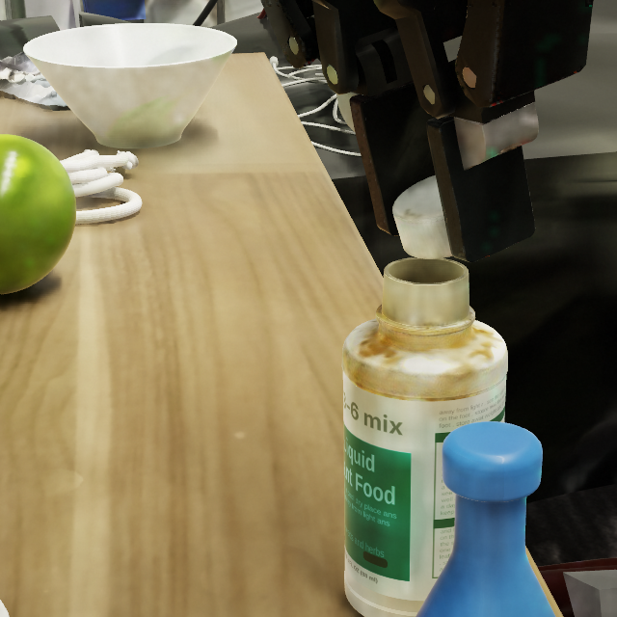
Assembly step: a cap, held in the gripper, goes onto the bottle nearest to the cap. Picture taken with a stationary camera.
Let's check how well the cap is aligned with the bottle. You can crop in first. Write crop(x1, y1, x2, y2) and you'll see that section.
crop(320, 130, 570, 380)
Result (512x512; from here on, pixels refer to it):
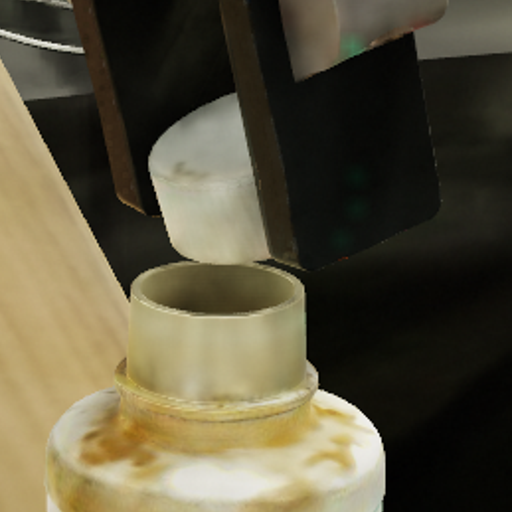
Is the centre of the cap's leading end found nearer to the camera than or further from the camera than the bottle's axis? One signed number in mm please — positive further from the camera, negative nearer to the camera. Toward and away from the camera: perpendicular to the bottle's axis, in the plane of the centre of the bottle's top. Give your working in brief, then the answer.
Lower end at [275, 209], bottle at [217, 286]
Gap along the axis ≈ 7.4 mm
Pushed straight on, it lands at [274, 266]
Its miss has a component of 21.2 px further from the camera
Scale that way ≈ 2.63 px/mm
Offset = 21.2 / 2.63 = 8.1 mm
So: 8.1
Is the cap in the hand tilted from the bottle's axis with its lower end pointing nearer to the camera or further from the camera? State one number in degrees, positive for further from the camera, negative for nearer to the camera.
9
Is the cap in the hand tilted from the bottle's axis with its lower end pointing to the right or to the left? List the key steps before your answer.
Lower end at [275, 209]
10 mm back along its center line: [252, 139]
If it were straight, that would be at [276, 131]
The difference has a component of 24.1 px to the left
At about 8.19 px/mm, that's 24.1 / 8.19 = 2.9 mm
Its top leans asin(2.9 / 10) = 17° that way, so its lower end points to the right
So: Right
